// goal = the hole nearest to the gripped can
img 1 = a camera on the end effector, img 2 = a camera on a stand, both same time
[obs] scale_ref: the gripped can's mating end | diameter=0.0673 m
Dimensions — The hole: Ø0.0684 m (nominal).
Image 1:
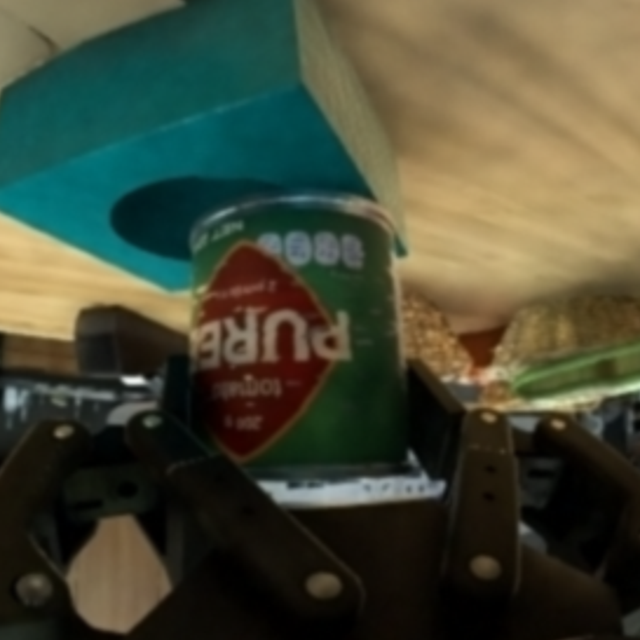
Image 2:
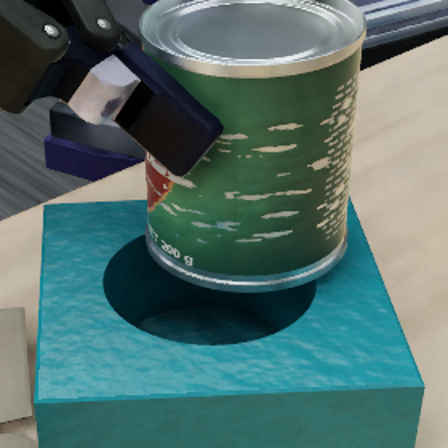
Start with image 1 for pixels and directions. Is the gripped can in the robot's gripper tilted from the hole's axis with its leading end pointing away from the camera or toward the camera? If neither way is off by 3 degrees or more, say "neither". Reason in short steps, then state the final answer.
If it were straight, the gripped can would be seen about 67° from end-on
It's seen about 66° from end-on
Its rear end leans 67 - 66 = 1° toward the camera, so its leading end points away from the camera
So: neither

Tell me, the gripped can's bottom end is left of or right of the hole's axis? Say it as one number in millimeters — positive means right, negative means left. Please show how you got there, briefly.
Leading end at (292, 237), hole at (215, 227)
Gap along the axis ≈ 2.1 mm
Pushed straight in, it lands at (292, 231)
Its miss has a component of 77.3 px right
Scale that way ≈ 3.08 px/mm
Offset = 77.3 / 3.08 = 25.1 mm
So: 25.1

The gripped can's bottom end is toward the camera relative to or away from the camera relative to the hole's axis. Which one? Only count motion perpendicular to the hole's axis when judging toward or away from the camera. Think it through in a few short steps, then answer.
Image 1: leading end at (292, 237), hole at (215, 227)
Image 2: leading end at (245, 236), hole at (208, 278)
Let g be the gap along the axis, d the offset away from image 1's camera, and s the offset to the right in image 1
s ≈ 25.1 mm
In image 1 it looks 2.6 mm out along the axis: 0.91 g + 0.4 d - 0.03 s = 2.6
In image 2 it looks 12.0 mm across the axis (right is positive): 0.94 d + 0.34 s = 12.0
Solving: g = 2.1 mm, d = 3.7 mm
So: away

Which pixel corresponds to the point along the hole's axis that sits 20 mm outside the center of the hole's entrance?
(214, 286)

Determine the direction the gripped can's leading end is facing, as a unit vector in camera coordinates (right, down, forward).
[0.03, -0.95, 0.32]

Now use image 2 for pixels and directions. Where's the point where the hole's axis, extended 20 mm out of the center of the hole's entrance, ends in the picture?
(209, 226)

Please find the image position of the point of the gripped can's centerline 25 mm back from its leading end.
(247, 170)

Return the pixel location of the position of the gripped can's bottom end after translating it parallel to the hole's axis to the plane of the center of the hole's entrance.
(245, 241)
